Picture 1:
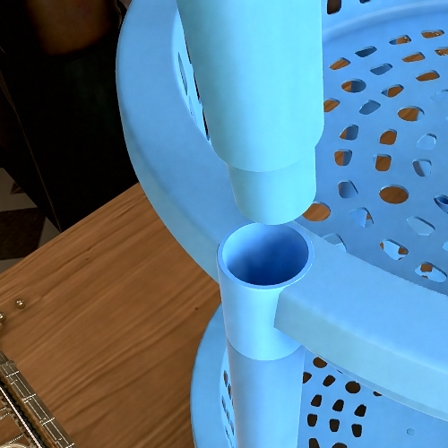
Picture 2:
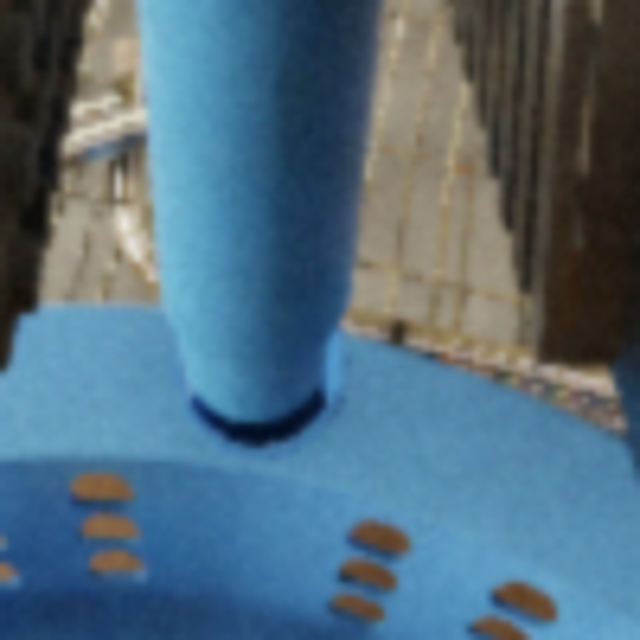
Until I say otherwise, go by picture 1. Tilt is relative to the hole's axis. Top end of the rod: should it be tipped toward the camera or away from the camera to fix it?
away
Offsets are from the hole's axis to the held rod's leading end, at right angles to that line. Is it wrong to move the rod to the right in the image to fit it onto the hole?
Yes
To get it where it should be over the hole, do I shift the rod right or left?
left
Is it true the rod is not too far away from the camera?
No
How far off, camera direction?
1.7 mm too far from the camera.
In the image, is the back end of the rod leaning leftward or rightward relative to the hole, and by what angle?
Leftward, 5.5°
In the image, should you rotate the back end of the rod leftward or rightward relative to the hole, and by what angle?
Rightward, 5.5°
